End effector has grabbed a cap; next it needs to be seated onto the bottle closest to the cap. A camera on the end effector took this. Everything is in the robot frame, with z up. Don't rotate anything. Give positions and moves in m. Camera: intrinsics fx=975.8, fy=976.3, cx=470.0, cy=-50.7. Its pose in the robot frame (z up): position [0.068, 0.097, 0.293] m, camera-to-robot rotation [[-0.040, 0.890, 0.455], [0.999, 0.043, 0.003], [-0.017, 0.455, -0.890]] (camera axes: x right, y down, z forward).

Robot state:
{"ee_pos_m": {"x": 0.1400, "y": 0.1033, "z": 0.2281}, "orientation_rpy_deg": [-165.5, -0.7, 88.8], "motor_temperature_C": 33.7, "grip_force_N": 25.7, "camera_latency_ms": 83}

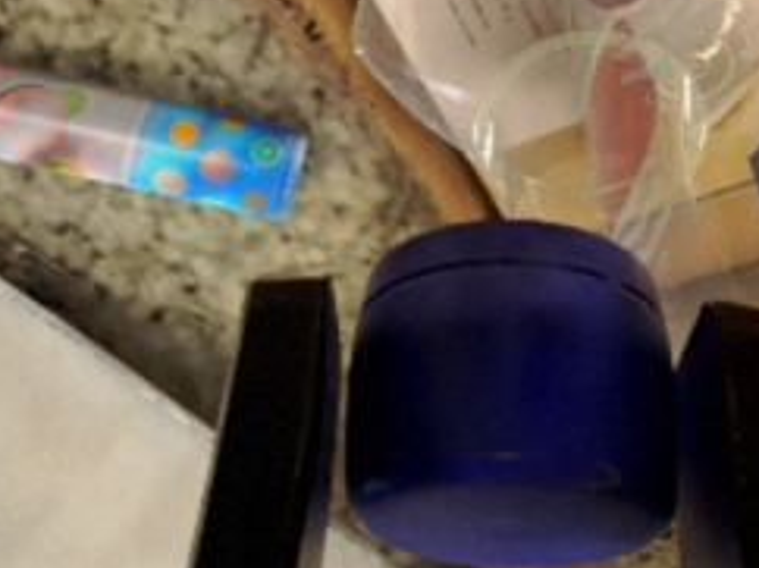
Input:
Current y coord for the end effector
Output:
0.1033
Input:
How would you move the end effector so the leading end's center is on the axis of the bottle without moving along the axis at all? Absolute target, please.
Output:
{"x": 0.1460, "y": 0.1150, "z": 0.2281}
